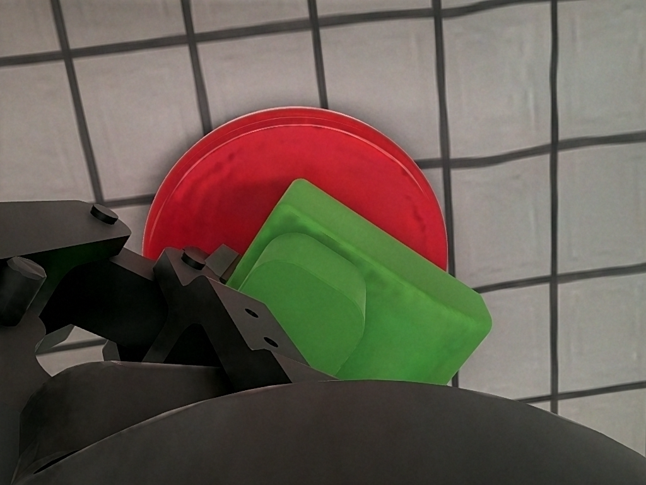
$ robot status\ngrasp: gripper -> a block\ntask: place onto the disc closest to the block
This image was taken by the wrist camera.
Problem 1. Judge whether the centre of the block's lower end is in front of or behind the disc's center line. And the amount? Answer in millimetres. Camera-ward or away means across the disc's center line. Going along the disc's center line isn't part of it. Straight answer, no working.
Behind, 14.0 mm
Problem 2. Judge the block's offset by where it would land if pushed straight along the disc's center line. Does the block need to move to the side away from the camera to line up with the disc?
No
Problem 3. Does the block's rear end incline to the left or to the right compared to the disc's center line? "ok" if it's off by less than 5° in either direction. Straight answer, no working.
Left
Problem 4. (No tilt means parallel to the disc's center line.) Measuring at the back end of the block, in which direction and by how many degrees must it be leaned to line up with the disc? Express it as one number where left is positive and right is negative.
-8°
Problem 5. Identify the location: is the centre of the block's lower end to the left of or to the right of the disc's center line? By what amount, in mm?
Right, 7.8 mm
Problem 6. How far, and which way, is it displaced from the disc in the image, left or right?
7.8 mm right
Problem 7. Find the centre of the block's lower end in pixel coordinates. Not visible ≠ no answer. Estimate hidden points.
(331, 323)
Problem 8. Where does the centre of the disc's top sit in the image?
(297, 267)
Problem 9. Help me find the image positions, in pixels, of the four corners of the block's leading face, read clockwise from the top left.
(297, 173), (486, 297), (360, 454), (186, 346)
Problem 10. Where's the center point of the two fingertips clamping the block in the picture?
(323, 350)
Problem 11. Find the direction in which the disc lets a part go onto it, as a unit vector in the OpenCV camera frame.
[-0.06, -0.28, 0.96]
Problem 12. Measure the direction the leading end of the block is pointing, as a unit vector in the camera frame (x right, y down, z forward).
[0.08, -0.28, 0.96]
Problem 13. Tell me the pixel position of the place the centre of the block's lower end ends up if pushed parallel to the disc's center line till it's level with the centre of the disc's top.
(327, 305)
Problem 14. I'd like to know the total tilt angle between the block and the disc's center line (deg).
8°
